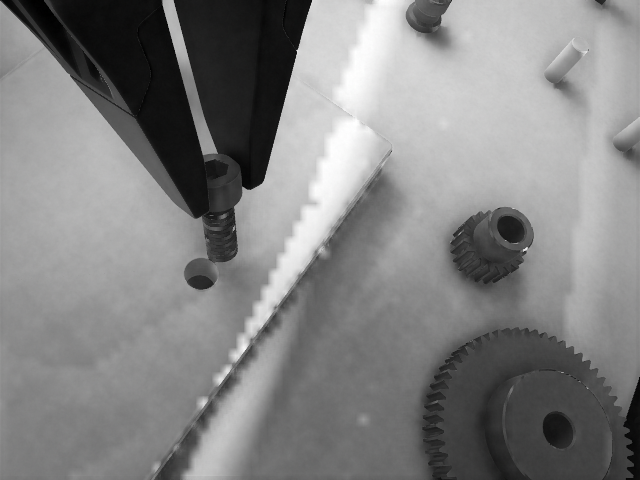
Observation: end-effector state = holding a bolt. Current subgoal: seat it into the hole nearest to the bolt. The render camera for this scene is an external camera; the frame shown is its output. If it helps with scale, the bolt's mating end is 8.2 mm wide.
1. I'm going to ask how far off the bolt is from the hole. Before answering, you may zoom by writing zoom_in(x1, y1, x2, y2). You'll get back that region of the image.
zoom_in(130, 150, 290, 310)
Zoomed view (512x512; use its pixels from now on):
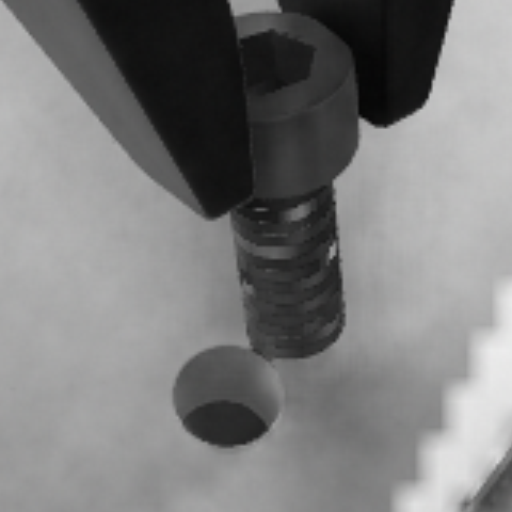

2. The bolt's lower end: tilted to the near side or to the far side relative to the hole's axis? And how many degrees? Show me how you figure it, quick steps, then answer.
Lower end at x=296, y=326
20 mm back along its center line: x=275, y=146
If it were straight, that would be at x=316, y=226
The difference has a component of 82.0 px to the far side
At about 11.88 px/mm, that's 82.0 / 11.88 = 6.9 mm
Its tail end leans asin(6.9 / 20) = 20° that way, so its lower end points to the near side
=> 20° to the near side

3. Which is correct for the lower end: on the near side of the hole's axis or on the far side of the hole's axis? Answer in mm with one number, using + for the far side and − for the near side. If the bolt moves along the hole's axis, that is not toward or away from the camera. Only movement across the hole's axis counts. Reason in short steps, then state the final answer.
Lower end at x=296, y=326, hole at x=228, y=395
Gap along the axis ≈ 6.3 mm
Pushed straight in, it lands at x=291, y=353
Its miss has a component of 51.1 px to the far side
Scale that way ≈ 10.84 px/mm
Offset = 51.1 / 10.84 = 4.7 mm
=> 4.7

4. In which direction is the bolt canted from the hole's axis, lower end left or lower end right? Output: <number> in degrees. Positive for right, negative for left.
11

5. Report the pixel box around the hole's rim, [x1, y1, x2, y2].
[174, 347, 281, 445]

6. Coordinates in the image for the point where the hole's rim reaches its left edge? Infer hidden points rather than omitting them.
x=175, y=388

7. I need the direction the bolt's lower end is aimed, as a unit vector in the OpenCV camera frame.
[-0.04, 0.70, 0.71]

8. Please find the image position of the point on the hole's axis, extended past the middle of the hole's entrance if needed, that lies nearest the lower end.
x=231, y=370
